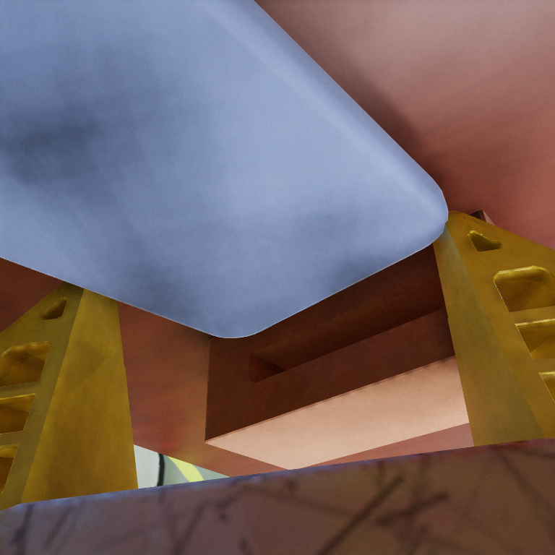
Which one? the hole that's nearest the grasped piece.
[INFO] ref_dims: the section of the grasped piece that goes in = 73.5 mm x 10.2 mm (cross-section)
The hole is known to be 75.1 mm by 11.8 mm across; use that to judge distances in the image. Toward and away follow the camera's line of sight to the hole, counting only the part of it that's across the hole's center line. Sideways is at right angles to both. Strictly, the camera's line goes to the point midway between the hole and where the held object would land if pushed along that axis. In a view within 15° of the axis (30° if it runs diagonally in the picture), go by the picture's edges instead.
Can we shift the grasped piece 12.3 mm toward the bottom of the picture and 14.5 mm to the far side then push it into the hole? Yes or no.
No. Swing the grasped piece's rear end 4° toward the top of the picture and 3° to the far side, pivoting on its leading end. Then make that move, and guide it straight in.
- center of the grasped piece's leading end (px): [333, 280]
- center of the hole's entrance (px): [336, 333]
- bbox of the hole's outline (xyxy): [248, 271, 449, 385]
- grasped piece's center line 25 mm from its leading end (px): [270, 244]
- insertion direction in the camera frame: [0.65, 0.42, 0.63]
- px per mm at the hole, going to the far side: 2.4
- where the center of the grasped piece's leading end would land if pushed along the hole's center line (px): [388, 320]
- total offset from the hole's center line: 19.0 mm
